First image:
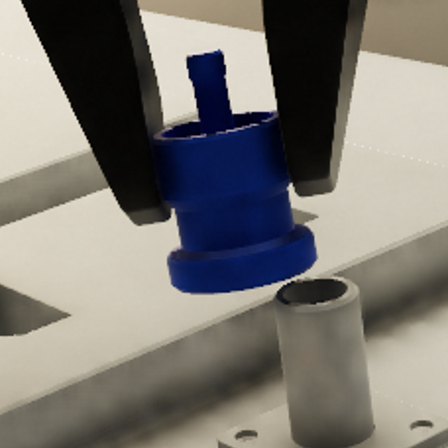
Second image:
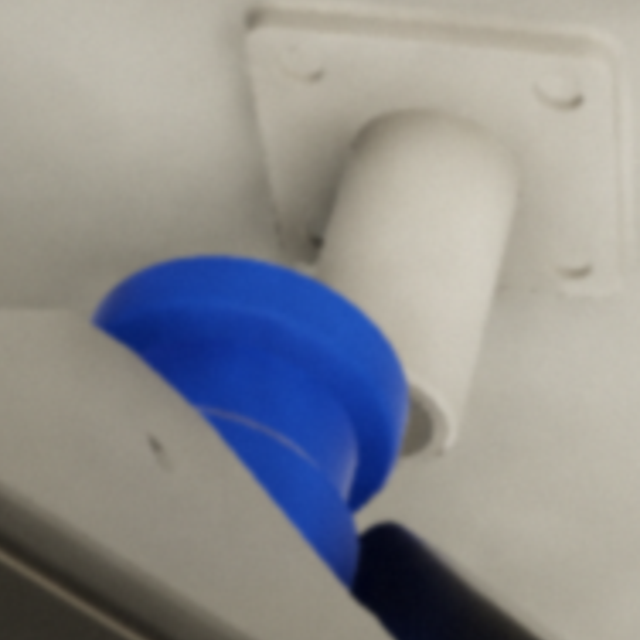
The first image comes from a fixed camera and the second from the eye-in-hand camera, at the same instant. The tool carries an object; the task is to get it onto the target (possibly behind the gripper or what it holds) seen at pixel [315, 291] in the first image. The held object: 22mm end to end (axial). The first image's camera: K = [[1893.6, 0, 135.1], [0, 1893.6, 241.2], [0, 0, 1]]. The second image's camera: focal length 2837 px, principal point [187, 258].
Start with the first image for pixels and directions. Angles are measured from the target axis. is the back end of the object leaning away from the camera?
yes
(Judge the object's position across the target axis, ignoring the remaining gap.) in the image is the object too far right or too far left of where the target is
too far left
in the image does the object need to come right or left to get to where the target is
right
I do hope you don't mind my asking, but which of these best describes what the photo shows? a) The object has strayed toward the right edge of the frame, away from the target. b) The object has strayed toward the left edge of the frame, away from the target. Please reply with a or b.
b
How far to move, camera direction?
1.5 mm toward the camera.
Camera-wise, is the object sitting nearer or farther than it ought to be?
farther
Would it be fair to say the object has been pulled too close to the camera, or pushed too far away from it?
pushed
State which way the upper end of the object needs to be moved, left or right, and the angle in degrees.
Right, 3 degrees
